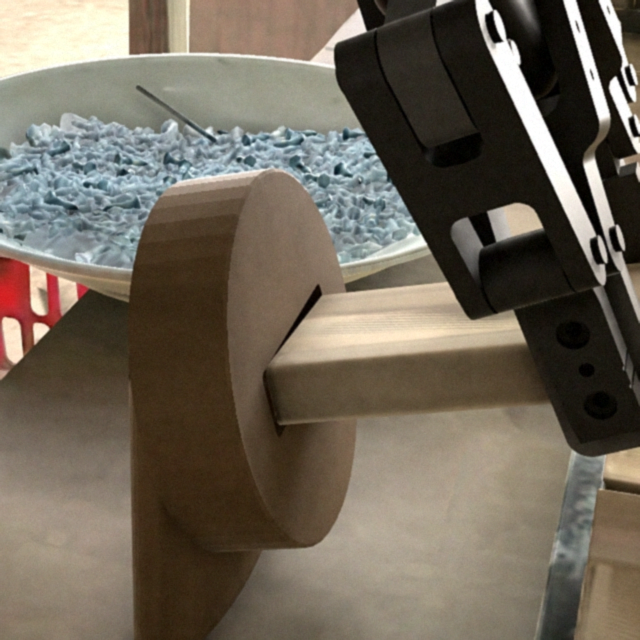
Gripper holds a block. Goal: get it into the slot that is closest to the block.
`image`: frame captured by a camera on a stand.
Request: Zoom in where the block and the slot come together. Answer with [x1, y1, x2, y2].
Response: [190, 170, 560, 540]
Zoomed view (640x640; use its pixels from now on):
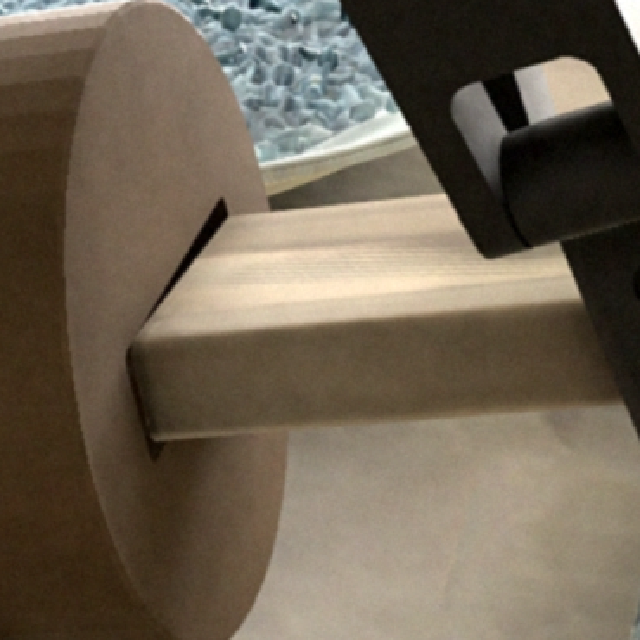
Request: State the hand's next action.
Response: Turn the block 5° anticlockwise, as seen from its tail end. Then push it straight in.
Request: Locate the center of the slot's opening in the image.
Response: (189, 322)
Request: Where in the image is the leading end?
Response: (192, 322)
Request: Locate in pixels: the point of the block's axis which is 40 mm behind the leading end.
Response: (487, 295)
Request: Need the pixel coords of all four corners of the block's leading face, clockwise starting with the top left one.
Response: (229, 213), (248, 305), (151, 446), (127, 342)
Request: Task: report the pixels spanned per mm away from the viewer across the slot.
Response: 2.5
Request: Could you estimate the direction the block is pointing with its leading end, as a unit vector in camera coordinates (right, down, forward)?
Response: [-0.94, 0.10, 0.32]
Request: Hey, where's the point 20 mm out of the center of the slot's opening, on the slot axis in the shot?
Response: (334, 309)
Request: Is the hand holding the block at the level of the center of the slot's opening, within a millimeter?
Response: yes
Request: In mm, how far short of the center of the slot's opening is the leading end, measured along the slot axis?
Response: 0.2 mm
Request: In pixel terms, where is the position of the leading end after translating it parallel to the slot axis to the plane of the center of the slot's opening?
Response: (191, 323)
